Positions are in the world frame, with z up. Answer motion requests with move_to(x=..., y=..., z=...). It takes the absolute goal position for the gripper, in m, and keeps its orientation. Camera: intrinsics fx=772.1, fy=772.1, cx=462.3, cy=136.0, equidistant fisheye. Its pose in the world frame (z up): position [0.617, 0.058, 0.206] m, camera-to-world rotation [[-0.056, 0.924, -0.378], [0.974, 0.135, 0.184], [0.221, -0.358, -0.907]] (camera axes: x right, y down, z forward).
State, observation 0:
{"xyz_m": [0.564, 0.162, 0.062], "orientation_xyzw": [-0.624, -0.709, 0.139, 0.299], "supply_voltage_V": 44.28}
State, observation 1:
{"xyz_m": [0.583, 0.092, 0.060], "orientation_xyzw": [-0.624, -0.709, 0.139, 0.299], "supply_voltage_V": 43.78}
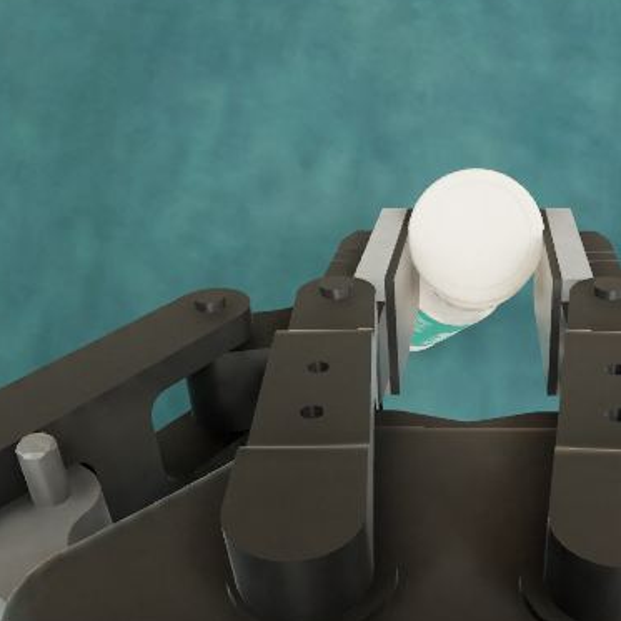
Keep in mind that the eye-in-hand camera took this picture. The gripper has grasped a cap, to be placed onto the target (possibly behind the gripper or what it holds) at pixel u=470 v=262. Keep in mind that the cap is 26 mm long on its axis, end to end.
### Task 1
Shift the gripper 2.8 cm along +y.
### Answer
move_to(x=0.583, y=0.120, z=0.060)
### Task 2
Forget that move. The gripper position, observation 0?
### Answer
[0.564, 0.162, 0.062]
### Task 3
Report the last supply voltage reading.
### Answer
43.78 V
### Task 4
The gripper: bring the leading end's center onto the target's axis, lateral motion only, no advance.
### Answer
move_to(x=0.585, y=0.092, z=0.060)
